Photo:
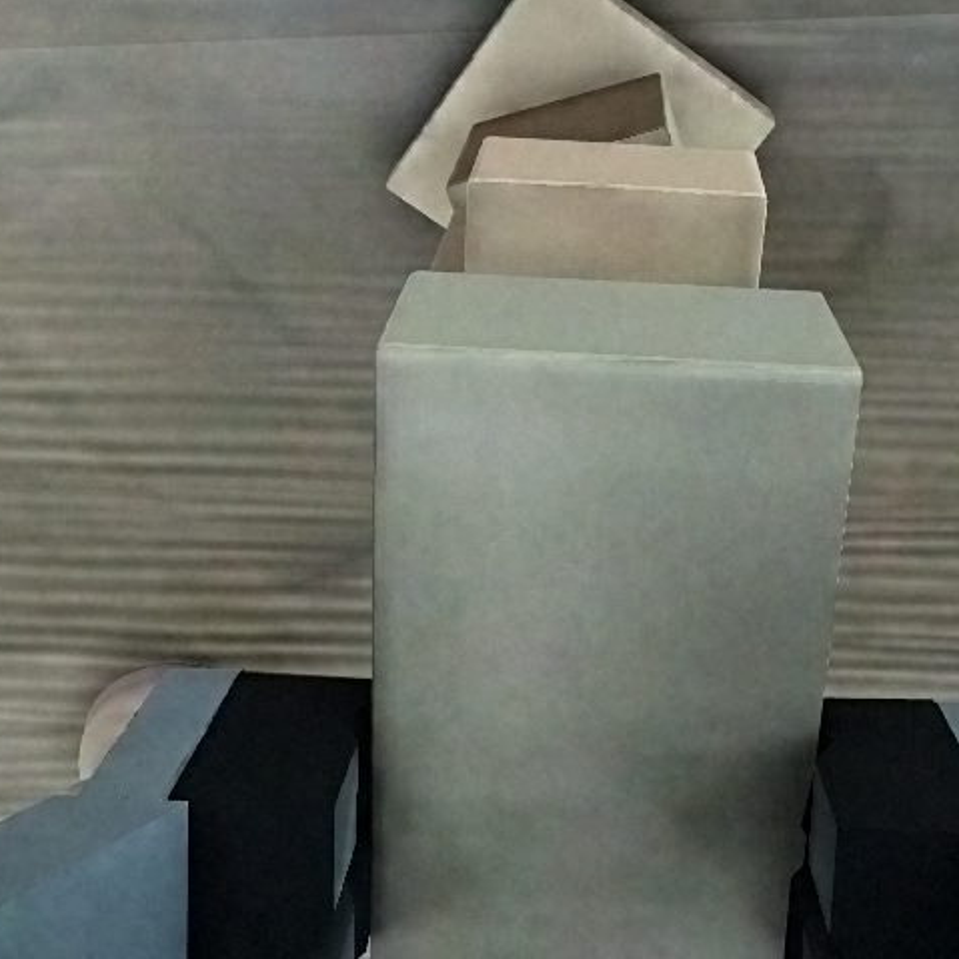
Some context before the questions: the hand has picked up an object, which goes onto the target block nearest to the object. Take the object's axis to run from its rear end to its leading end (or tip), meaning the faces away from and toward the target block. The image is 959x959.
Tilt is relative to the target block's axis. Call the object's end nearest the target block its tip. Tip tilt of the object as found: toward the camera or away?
As found, the tip is tilted 4° away from the camera.
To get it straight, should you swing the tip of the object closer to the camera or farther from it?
closer
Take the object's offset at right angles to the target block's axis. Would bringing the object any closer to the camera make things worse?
Yes
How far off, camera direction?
4 mm too close to the camera.
